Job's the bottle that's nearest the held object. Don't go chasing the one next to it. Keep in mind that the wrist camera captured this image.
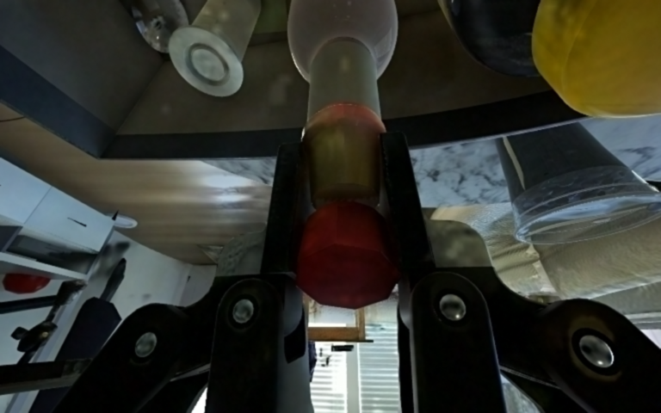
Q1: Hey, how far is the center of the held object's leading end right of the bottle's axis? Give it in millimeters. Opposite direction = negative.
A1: 0

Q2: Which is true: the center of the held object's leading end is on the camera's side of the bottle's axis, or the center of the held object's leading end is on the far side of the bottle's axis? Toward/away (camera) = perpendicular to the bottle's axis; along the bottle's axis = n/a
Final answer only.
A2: Far side

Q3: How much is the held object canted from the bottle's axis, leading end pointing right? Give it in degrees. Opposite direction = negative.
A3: 1

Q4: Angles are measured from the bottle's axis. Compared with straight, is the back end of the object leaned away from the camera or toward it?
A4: Toward the camera
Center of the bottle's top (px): (345, 202)
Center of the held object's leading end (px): (346, 236)
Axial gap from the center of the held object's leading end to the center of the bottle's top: 7 mm
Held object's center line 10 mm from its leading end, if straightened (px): (346, 272)
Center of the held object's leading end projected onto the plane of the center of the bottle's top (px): (345, 214)
